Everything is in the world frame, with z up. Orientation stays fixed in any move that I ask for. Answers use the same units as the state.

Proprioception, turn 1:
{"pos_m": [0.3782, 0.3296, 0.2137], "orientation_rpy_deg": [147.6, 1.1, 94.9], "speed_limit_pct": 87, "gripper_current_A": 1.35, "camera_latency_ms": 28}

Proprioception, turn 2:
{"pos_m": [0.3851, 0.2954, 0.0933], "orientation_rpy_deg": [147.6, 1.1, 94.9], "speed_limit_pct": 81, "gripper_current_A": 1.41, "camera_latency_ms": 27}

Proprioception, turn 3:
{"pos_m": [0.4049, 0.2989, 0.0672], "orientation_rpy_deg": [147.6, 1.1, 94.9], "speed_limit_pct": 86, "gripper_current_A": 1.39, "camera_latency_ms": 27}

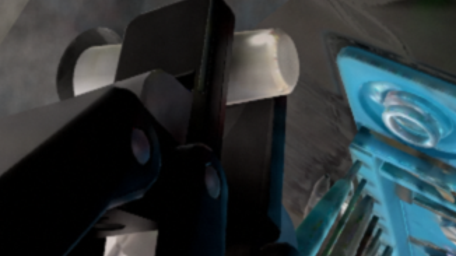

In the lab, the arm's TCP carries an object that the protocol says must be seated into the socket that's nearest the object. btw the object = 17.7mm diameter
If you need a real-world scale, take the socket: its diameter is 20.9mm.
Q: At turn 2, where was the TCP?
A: [0.3851, 0.2954, 0.0933]

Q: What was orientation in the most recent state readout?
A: [147.6, 1.1, 94.9]

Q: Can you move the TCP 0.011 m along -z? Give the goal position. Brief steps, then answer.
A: Now at [0.4049, 0.2989, 0.0672]
Move by [0.0000, 0.0000, -0.0110]
x: 0.4049 + 0.0000 = 0.4049
y: 0.2989 + 0.0000 = 0.2989
z: 0.0672 - 0.0110 = 0.0562
Answer: [0.4049, 0.2989, 0.0562]
